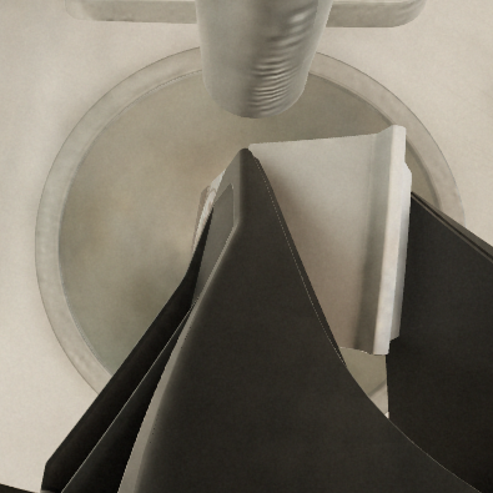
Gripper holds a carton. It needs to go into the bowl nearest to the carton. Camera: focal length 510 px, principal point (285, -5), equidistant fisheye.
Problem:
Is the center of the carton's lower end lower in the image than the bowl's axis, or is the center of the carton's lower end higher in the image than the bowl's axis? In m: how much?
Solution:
Lower, 0.0006 m
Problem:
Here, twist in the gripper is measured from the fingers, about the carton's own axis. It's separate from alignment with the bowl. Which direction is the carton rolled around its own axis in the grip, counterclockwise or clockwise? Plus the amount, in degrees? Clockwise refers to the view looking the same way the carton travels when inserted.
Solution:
Counterclockwise, 3°
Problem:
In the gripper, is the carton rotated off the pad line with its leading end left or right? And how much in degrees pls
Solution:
Right, 4°
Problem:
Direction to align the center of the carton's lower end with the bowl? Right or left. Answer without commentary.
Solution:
Right
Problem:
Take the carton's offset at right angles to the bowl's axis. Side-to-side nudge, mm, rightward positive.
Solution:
1.7 mm
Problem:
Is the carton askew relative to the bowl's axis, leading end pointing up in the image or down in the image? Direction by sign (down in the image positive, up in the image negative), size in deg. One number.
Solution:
2
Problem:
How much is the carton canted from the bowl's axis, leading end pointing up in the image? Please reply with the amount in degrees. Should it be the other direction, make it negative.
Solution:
-2
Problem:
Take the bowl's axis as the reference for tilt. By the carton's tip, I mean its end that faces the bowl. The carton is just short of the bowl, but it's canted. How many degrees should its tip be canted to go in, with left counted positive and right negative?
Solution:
-12°
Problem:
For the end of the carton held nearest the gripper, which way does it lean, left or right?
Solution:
right
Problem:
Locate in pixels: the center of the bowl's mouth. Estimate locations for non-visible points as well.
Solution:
(252, 250)
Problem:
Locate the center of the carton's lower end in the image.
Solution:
(248, 252)
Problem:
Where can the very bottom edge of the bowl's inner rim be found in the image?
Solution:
(252, 435)
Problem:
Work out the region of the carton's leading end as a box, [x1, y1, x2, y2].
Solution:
[182, 188, 308, 312]
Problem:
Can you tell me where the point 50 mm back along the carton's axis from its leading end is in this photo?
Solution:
(293, 249)
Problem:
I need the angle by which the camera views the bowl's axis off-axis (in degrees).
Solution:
1°
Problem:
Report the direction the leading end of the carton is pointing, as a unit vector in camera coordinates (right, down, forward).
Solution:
[-0.29, 0.48, 0.83]
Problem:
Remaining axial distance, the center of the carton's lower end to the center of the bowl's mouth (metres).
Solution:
Hard to tell when looking along the axis: probably 0.0000 to 0.0180 m. A look from the side would settle it.
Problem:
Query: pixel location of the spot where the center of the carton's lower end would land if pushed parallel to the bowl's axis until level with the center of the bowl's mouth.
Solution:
(248, 251)
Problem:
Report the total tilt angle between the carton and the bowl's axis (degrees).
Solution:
12°
